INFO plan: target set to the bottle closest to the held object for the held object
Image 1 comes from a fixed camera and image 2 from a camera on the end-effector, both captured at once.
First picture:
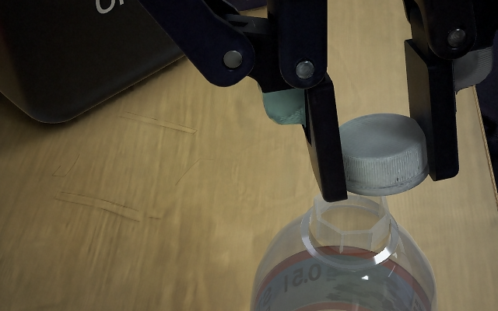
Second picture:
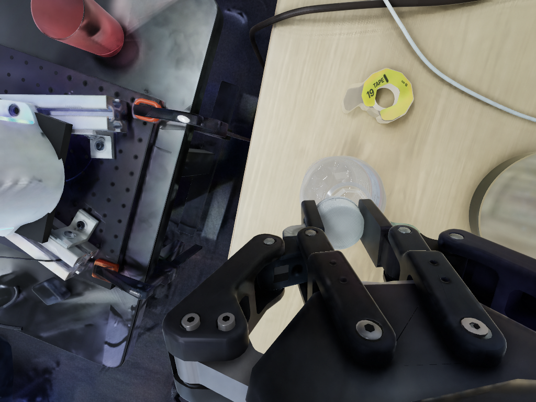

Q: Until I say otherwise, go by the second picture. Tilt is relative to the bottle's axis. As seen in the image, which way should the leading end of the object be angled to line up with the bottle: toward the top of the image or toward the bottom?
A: bottom
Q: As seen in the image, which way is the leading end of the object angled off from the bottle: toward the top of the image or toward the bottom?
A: top
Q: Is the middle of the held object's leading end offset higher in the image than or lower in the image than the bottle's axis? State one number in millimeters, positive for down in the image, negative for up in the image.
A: +5.0
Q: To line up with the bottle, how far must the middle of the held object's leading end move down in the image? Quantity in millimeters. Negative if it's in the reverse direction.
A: -5.0
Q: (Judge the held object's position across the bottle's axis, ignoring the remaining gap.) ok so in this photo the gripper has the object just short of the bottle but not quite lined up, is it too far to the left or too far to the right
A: too far to the left
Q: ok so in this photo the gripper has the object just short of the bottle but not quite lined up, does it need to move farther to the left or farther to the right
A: farther to the right
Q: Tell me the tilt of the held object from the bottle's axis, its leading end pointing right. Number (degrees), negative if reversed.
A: -6
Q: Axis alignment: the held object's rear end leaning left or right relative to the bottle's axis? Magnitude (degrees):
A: right, 6°
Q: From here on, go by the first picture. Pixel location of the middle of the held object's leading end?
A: (380, 169)
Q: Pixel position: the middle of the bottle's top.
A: (351, 206)
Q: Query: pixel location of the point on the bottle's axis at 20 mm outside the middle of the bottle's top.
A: (355, 158)
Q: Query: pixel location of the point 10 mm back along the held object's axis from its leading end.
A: (378, 140)
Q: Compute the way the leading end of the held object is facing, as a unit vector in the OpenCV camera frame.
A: [0.17, 0.85, 0.49]
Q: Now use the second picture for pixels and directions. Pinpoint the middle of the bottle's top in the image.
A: (350, 208)
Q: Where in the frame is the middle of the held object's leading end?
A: (335, 218)
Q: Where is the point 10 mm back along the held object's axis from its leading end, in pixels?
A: (338, 226)
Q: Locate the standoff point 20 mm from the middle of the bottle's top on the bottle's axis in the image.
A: (355, 214)
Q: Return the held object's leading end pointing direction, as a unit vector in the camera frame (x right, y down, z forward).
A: [0.02, -0.37, 0.93]
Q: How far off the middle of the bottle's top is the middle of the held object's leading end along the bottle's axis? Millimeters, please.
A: 9.3 mm
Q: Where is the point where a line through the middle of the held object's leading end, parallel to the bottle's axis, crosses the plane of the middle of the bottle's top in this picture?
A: (334, 215)
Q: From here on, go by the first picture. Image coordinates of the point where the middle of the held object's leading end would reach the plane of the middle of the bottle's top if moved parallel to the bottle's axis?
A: (378, 191)
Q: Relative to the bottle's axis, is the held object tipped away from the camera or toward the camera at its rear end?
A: away
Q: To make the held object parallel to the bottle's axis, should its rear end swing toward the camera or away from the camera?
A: toward
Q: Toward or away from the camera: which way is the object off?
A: Away from the camera
